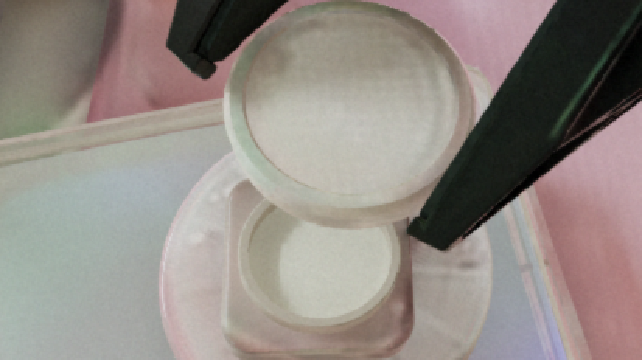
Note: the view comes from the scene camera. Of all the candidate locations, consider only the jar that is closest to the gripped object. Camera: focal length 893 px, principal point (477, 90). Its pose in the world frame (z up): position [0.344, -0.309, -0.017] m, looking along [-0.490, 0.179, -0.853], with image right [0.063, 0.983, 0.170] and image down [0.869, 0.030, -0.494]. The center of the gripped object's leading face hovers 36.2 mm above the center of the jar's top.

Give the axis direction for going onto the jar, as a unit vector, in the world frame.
[0.00, 0.00, -1.00]
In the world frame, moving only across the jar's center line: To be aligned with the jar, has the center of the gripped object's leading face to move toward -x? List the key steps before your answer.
Move to the right ≈ -2.9 mm, along [0.06, 1.00, 0.00]
Move away from the viewer ≈ -5.4 mm, along [-1.00, 0.06, 0.00]
x: -2.9 × 0.06 + -5.4 × -1.0 = 5.2 mm
Answer: no
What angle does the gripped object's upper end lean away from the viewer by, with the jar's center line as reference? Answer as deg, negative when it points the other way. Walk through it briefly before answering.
If it were straight, the gripped object would be seen about 28° from end-on
It's seen about 24° from end-on
Its upper end leans 28 - 24 = 4° toward the viewer, so its leading end points away from the viewer
Answer: -4
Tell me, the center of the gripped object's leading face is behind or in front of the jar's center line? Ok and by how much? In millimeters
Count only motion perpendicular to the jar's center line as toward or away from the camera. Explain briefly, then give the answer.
Leading end at (352, 118), jar at (320, 251)
Gap along the axis ≈ 36.2 mm
Pushed straight on, it lands at (340, 220)
Its miss has a component of 31.3 px away from the viewer
Scale that way ≈ 5.82 px/mm
Offset = 31.3 / 5.82 = 5.4 mm
Answer: behind, 5.4 mm
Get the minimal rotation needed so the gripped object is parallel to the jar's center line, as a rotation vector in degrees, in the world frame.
[-4, -4, 0]
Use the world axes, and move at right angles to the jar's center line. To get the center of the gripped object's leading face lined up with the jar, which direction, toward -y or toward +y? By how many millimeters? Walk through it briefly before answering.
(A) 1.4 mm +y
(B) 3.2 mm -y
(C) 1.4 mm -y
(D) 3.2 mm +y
Move to the right ≈ -2.9 mm, along [0.06, 1.00, 0.00]
Move away from the viewer ≈ -5.4 mm, along [-1.00, 0.06, 0.00]
y: -2.9 × 1.0 + -5.4 × 0.06 = -3.2 mm
Answer: B
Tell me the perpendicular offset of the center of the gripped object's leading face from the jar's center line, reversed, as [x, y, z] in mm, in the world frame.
[5.2, -3.3, 0.0]
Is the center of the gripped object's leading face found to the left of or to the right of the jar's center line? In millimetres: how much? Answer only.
right, 2.9 mm
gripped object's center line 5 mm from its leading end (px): (351, 102)
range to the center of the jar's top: 14.9 cm
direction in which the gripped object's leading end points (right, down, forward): [-0.11, 0.43, 0.89]
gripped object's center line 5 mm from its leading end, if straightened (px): (354, 100)
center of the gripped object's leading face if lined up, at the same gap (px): (325, 154)
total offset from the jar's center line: 6.1 mm
